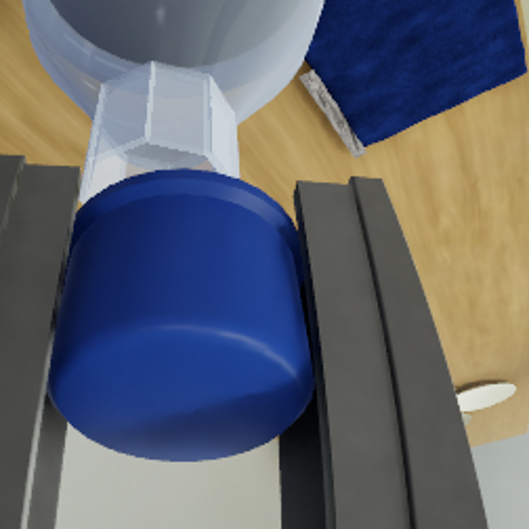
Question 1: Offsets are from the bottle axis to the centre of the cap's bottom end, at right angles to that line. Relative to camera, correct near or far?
Far
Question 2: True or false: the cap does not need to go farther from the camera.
False
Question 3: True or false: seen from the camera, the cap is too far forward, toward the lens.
True
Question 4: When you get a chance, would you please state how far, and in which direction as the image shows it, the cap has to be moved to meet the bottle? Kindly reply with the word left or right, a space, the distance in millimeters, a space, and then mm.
left 4.3 mm
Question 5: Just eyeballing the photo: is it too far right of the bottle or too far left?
It's too far right.
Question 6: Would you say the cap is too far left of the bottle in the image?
No
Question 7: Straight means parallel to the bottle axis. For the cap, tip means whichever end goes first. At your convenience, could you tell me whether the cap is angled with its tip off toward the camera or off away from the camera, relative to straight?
Away
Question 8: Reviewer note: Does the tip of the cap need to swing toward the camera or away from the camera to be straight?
The tip needs to swing 12° toward the camera.
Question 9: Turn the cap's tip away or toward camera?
toward
